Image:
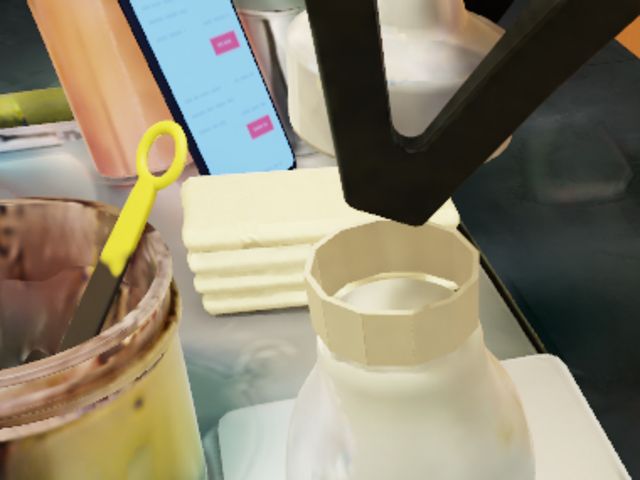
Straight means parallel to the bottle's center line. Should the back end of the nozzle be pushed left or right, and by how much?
Left, 5°
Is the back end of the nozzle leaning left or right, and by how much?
Right, 5°
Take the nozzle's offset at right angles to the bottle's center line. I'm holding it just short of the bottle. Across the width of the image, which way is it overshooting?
To the right.
